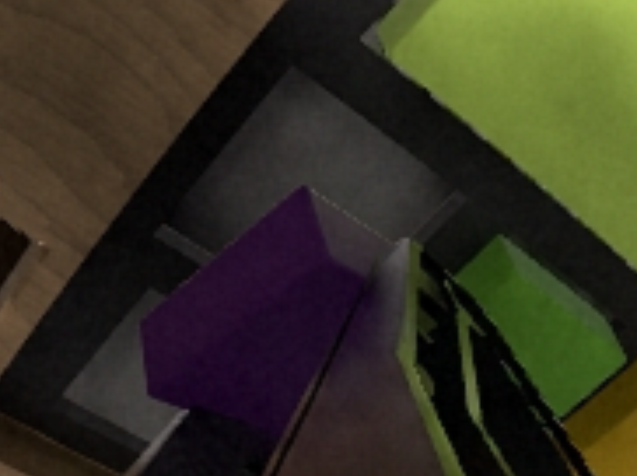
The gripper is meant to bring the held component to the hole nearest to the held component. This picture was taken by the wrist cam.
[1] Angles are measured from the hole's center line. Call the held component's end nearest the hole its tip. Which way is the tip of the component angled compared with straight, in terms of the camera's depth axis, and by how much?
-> Toward the camera, 16°
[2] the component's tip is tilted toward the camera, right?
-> yes
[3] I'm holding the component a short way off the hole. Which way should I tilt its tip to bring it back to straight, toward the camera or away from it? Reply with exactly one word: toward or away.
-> away
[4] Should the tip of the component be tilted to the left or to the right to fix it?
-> The tip should be tilted to the right.
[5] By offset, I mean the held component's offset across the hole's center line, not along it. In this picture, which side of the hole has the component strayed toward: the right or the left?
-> It has strayed toward the left.
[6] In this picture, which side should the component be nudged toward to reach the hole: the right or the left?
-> It should be nudged toward the right.
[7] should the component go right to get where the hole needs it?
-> yes
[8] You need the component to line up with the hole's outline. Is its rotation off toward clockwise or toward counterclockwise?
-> It's off toward clockwise.
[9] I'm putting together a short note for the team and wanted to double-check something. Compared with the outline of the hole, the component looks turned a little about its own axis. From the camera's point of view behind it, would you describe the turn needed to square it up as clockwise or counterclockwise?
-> Counterclockwise
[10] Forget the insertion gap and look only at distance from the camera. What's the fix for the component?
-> Move it toward the camera.
